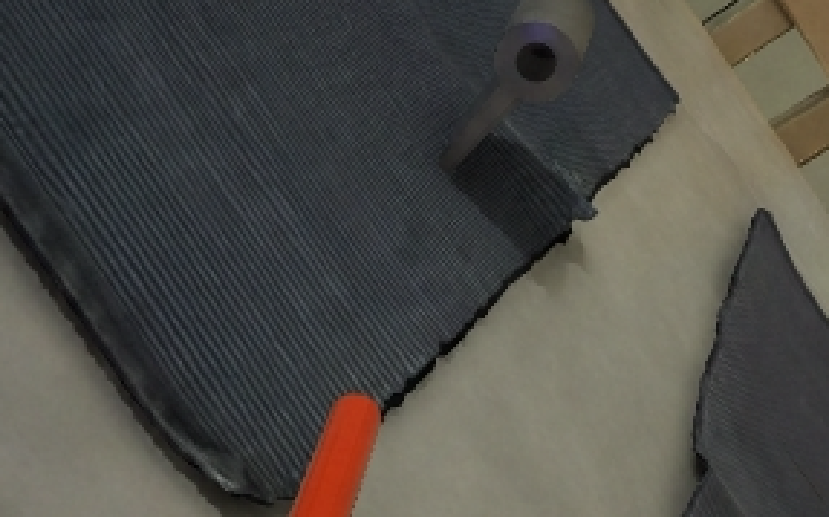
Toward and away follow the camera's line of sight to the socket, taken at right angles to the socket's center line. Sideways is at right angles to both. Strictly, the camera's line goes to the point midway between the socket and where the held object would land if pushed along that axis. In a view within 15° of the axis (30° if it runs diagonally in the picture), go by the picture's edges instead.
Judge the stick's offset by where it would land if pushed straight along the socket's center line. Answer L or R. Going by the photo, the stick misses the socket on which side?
L
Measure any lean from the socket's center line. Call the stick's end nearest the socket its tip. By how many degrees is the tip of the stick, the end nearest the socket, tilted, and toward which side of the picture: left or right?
3° to the left
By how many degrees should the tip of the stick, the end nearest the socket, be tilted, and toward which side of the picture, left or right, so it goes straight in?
3° to the right
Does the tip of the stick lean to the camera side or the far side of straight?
It leans to the far side, by 3°.
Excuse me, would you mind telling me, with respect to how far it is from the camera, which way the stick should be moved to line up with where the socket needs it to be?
Nearer the camera
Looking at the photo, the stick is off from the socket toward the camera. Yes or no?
No
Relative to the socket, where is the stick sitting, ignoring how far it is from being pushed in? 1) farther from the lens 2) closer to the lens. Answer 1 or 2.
1
